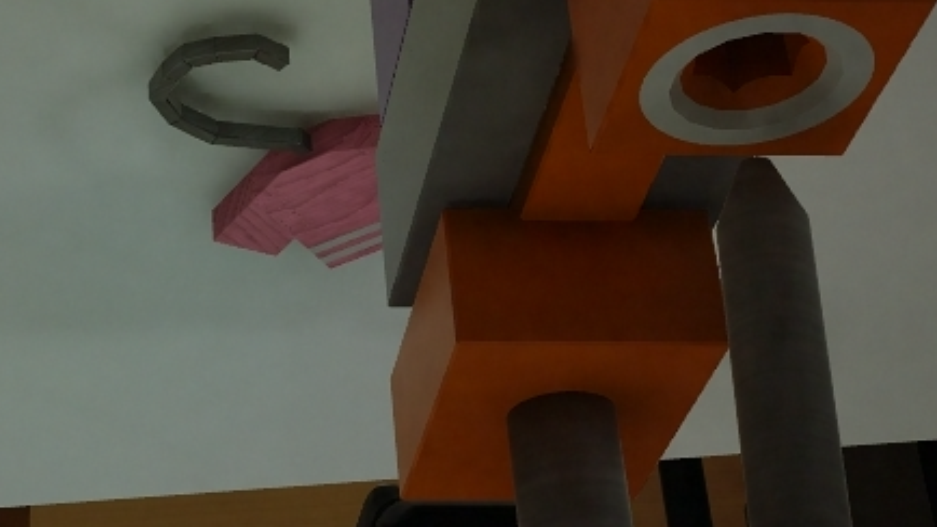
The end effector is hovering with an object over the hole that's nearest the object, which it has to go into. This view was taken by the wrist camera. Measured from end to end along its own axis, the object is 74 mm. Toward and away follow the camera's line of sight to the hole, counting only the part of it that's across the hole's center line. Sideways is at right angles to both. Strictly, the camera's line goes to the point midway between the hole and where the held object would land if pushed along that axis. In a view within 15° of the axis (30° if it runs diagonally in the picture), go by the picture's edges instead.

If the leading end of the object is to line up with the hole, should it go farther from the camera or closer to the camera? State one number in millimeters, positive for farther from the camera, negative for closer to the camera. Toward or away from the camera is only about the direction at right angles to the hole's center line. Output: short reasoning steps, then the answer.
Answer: Leading end at (754, 161), hole at (755, 82)
Gap along the axis ≈ 2.7 mm
Pushed straight in, it lands at (747, 127)
Its miss has a component of 42.8 px farther from the camera
Scale that way ≈ 8.04 px/mm
Offset = 42.8 / 8.04 = 5.3 mm
Final answer: -5.3
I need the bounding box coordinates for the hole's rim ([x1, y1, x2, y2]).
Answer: [676, 37, 835, 124]
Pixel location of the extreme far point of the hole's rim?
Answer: (763, 123)
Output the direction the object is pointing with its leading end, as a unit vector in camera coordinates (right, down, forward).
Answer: [0.04, -0.87, 0.49]
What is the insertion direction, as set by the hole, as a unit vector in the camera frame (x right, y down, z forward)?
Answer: [-0.02, -0.87, 0.49]
